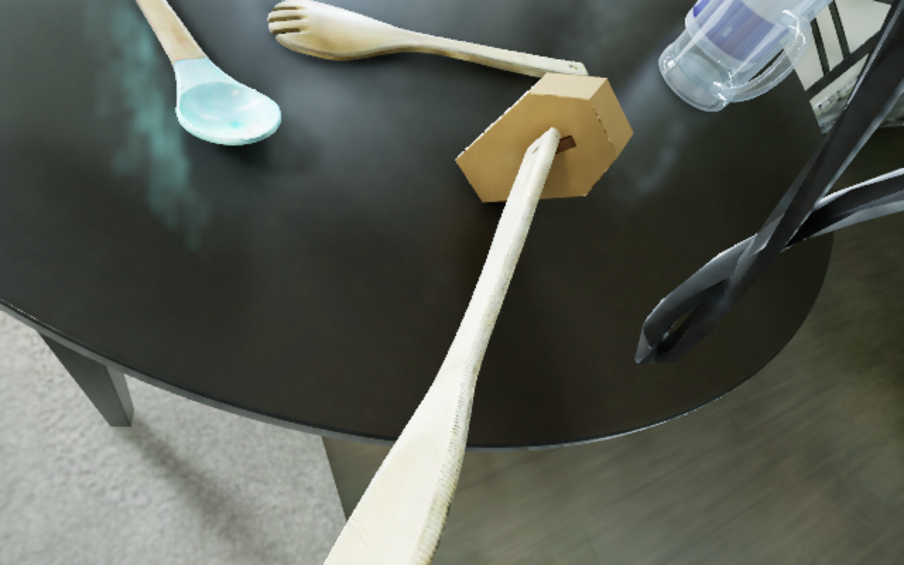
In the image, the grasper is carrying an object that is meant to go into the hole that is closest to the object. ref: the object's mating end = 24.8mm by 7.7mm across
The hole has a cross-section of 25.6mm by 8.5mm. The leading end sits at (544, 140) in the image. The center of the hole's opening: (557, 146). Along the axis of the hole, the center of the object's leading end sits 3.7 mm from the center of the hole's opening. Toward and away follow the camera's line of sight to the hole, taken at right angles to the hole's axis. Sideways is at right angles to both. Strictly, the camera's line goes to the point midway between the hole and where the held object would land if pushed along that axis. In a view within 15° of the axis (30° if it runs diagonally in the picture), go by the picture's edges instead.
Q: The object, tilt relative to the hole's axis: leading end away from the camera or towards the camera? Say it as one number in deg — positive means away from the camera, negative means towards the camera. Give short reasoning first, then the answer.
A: If it were straight, the object would be seen about 37° from end-on
It's seen about 30° from end-on
Its back end leans 37 - 30 = 7° towards the camera, so its leading end points away from the camera
Answer: +7

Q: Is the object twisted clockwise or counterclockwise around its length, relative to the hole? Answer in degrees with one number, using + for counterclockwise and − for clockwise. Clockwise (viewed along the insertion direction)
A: +13

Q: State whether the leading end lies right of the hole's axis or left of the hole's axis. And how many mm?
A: Left, 9.2 mm

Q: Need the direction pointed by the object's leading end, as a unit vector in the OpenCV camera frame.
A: [0.32, -0.67, 0.67]

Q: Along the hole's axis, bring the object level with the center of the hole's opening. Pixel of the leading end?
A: (546, 137)

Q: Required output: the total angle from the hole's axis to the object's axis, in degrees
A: 13°
